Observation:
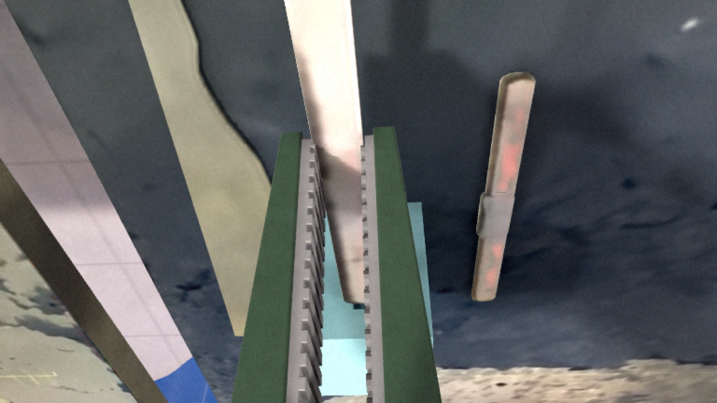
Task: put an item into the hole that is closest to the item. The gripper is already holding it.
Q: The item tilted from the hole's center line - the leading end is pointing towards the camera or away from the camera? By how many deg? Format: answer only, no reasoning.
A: Away, 8°
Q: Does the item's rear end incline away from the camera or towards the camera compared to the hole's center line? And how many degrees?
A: Towards, 8°
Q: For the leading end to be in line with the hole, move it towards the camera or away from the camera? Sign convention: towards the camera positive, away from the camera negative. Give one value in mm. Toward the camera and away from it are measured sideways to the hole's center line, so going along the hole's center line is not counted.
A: 1
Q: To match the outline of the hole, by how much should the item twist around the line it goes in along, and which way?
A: Clockwise, 3°.
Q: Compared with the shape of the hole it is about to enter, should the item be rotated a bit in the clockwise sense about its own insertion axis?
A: Yes
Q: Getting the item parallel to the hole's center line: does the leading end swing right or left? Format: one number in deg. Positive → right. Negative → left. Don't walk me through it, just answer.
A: -1
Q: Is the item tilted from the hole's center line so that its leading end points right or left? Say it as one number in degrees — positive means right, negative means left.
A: 1
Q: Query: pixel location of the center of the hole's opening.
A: (370, 305)
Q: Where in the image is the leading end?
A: (361, 302)
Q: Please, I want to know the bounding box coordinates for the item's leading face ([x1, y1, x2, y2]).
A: [346, 298, 375, 305]
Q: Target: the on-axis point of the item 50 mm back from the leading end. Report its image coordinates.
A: (348, 218)
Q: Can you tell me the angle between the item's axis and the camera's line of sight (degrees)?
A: 27°
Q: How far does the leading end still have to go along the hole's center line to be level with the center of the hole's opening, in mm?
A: 2 mm
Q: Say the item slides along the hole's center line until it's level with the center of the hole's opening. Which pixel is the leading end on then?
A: (361, 305)
